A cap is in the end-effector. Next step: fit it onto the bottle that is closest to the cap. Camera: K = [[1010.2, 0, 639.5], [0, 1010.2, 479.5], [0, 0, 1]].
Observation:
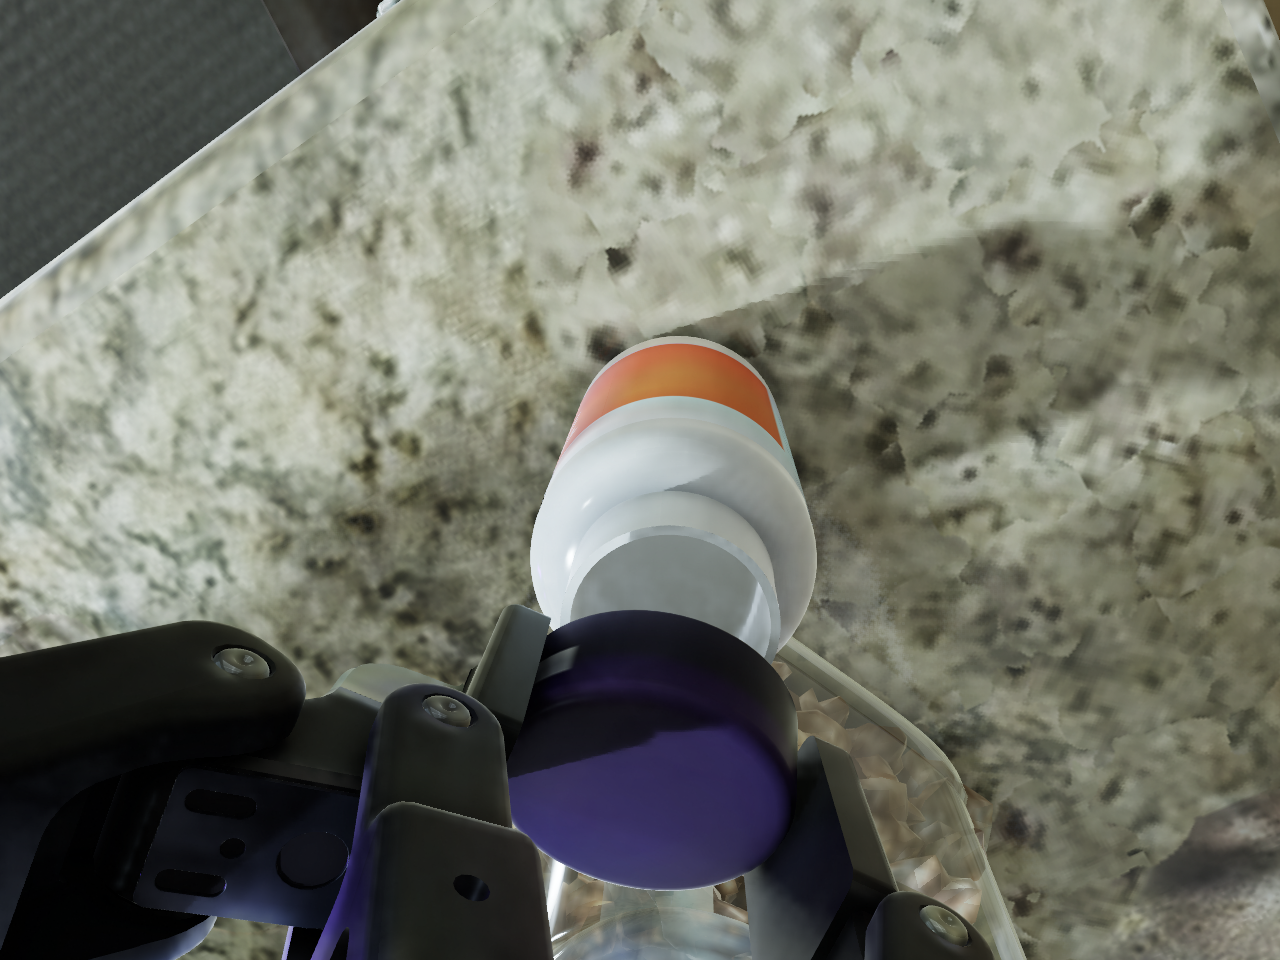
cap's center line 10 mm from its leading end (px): [643, 772]
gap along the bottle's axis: 17.0 mm
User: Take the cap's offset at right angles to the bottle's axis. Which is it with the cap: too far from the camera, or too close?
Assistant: Too far from the camera, 4.9 mm.
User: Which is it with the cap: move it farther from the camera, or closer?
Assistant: Move it closer to the camera, 4.9 mm.
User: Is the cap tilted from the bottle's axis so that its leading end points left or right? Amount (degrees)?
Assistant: 5° right
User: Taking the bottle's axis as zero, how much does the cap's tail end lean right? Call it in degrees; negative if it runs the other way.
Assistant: -5
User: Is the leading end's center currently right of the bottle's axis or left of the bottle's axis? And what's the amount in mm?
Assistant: 1.5 mm left
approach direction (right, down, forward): [0.05, -0.33, 0.94]
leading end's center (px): [654, 715]
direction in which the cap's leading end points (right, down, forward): [0.15, -0.56, 0.82]
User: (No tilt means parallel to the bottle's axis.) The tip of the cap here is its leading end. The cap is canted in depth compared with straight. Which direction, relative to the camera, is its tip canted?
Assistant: Toward the camera
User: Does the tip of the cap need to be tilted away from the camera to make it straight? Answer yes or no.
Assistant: yes
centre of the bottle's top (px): [669, 627]
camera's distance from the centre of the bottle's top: 15.8 cm
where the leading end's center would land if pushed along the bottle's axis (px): [658, 655]
